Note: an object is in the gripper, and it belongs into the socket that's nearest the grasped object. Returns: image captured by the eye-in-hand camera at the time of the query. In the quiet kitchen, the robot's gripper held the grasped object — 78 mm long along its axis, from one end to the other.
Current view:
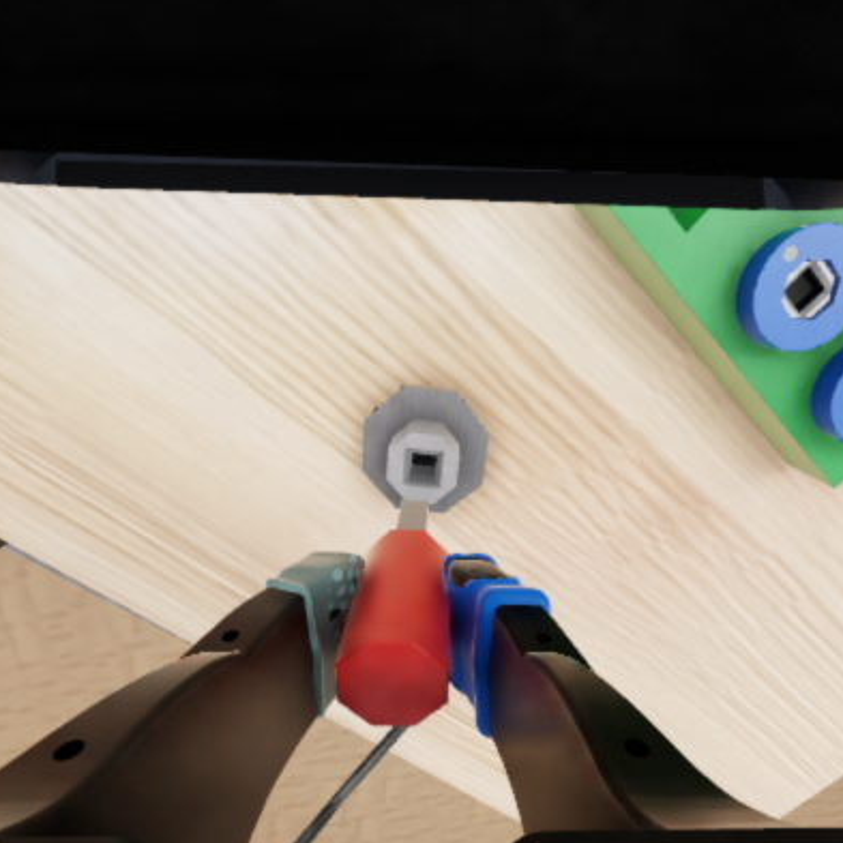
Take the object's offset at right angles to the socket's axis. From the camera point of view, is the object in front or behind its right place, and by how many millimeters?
Behind, 3.3 mm
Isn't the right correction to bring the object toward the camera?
Yes
